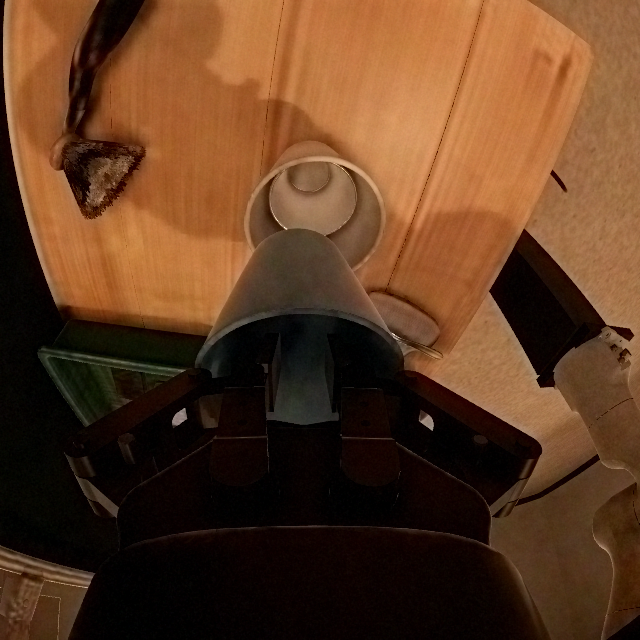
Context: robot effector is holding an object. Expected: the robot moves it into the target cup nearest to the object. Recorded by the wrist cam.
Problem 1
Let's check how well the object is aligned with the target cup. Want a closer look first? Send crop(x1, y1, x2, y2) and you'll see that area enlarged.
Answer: crop(140, 110, 460, 430)
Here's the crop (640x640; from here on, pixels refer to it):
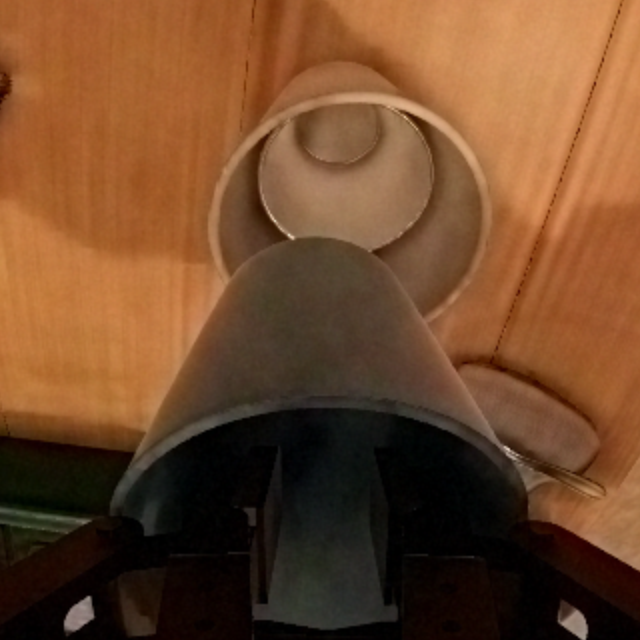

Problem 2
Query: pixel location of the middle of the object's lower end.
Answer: (313, 312)

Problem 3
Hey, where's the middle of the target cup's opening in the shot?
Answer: (351, 233)

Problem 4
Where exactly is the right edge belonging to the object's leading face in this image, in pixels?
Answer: (403, 307)

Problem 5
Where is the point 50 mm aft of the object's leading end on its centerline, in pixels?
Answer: (316, 442)

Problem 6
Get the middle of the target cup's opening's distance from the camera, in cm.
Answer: 21.3 cm

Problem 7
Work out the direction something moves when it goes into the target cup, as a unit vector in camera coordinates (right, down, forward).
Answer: [-0.06, -0.70, 0.71]

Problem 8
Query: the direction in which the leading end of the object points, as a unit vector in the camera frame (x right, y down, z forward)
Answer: [-0.07, -0.70, 0.71]

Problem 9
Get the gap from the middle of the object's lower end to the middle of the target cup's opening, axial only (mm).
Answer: 34.4 mm

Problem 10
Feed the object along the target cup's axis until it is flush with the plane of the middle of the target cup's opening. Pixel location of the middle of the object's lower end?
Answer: (312, 252)

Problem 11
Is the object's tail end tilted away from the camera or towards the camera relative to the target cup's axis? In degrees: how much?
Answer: Away, 1°

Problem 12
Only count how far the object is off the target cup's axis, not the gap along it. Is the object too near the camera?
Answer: No
